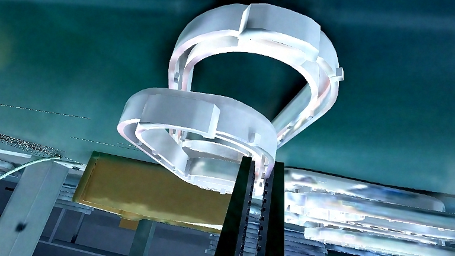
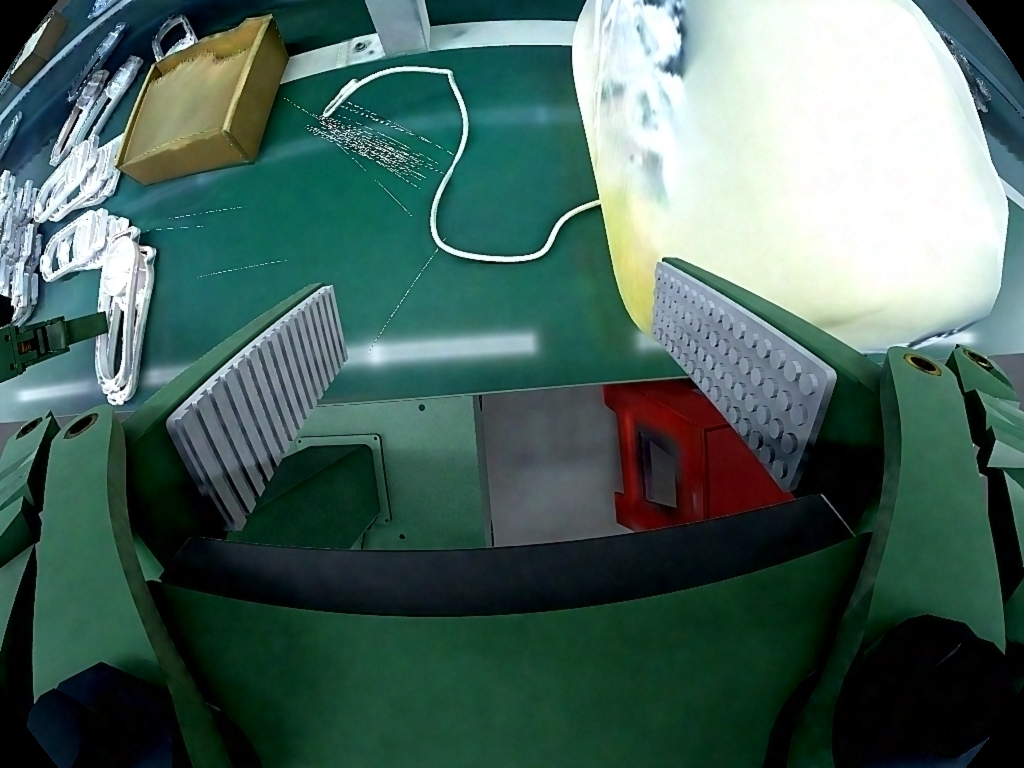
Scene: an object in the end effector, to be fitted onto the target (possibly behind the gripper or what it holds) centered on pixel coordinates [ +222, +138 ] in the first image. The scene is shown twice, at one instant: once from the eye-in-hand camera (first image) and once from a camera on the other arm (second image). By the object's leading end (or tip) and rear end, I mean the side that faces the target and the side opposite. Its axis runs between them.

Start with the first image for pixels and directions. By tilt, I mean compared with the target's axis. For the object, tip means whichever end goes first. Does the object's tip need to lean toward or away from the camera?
It needs to lean away from the camera.

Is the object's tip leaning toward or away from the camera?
It's leaning toward the camera.

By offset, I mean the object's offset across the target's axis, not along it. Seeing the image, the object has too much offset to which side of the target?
The left

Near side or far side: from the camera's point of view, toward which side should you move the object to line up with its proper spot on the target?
Near side
